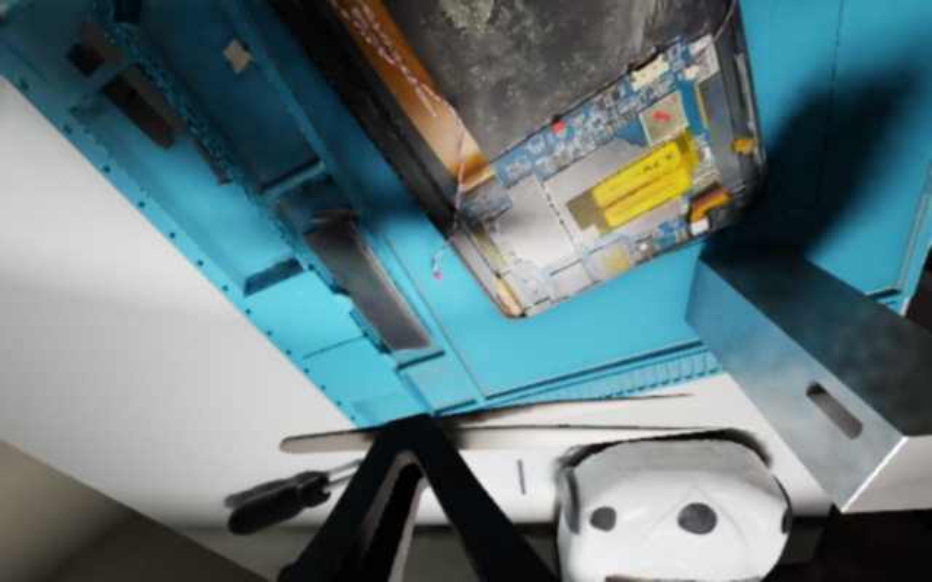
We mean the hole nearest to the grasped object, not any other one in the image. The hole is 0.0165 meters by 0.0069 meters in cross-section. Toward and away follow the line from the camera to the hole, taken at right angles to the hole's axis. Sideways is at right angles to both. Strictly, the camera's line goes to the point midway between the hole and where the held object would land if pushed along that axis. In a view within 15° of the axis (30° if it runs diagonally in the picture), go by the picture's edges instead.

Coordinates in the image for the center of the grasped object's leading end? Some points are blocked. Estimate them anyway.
(709, 410)
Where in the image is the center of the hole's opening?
(832, 408)
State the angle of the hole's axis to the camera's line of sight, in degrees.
54°
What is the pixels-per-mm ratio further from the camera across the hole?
2.9
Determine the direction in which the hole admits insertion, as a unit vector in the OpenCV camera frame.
[0.98, -0.14, -0.12]
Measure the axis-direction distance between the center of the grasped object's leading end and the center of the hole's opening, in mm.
31.3 mm
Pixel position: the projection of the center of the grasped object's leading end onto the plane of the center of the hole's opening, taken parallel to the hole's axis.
(827, 399)
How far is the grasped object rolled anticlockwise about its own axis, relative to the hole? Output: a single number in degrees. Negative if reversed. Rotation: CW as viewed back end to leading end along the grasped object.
9
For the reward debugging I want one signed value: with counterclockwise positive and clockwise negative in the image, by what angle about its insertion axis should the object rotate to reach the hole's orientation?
-9°
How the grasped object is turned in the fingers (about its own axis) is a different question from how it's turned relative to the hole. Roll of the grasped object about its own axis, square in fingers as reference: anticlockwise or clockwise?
anticlockwise
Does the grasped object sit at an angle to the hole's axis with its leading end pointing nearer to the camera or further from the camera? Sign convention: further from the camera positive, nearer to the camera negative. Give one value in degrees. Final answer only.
2
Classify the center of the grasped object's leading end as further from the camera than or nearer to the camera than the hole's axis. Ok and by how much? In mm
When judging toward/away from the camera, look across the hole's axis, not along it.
further, 0.2 mm
